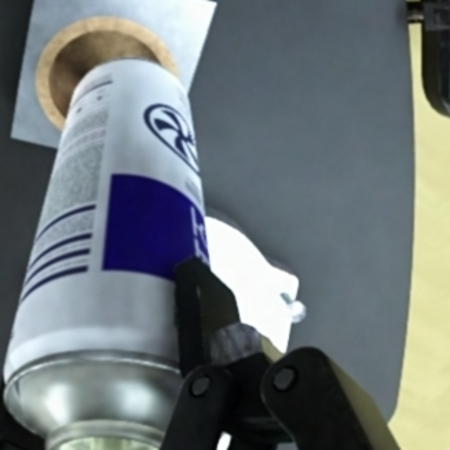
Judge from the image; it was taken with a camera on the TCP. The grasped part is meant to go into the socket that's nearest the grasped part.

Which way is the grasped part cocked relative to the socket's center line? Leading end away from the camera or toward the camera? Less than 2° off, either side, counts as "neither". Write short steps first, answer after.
If it were straight, the grasped part would be seen about 28° from end-on
It's seen about 29° from end-on
Its rear end leans 29 - 28 = 1° away from the camera, so its leading end points toward the camera
=> neither

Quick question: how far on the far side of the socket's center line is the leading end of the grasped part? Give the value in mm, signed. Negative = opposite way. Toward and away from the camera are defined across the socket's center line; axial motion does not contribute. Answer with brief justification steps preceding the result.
Leading end at (130, 108), socket at (106, 85)
Gap along the axis ≈ 19.5 mm
Pushed straight in, it lands at (131, 91)
Its miss has a component of 3.5 px away from the camera
Scale that way ≈ 1.65 px/mm
Offset = 3.5 / 1.65 = 2.1 mm
=> 2.1

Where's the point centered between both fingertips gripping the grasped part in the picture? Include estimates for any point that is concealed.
(117, 311)

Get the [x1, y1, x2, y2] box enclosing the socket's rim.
[48, 30, 165, 136]

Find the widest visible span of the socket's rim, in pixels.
117

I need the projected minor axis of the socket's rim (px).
105

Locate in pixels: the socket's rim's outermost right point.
(165, 91)

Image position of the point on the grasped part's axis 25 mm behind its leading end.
(128, 133)

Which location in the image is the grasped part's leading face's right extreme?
(186, 114)

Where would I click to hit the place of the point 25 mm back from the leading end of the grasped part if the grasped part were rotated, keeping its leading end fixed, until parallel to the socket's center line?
(129, 132)
